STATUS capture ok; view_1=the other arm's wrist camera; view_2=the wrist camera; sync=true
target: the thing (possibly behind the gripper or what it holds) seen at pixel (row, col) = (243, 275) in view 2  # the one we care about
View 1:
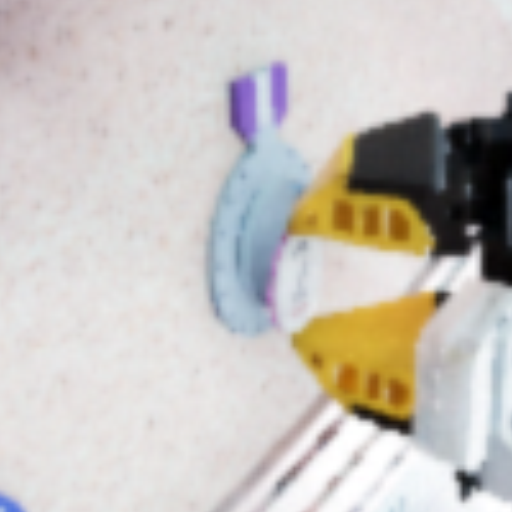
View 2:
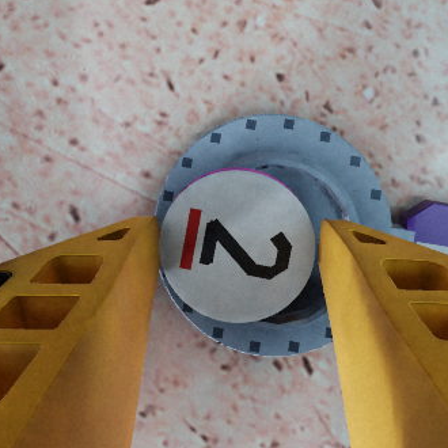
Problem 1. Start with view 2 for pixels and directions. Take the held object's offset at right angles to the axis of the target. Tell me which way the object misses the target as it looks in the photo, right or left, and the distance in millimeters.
Left, 10.2 millimeters

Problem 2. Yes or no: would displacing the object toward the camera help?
No

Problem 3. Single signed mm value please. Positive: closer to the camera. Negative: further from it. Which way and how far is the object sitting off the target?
4.2

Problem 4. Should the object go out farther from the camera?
Yes

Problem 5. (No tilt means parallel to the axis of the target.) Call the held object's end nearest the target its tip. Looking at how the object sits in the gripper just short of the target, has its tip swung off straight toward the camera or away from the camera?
Its tip has swung 6° toward the camera.
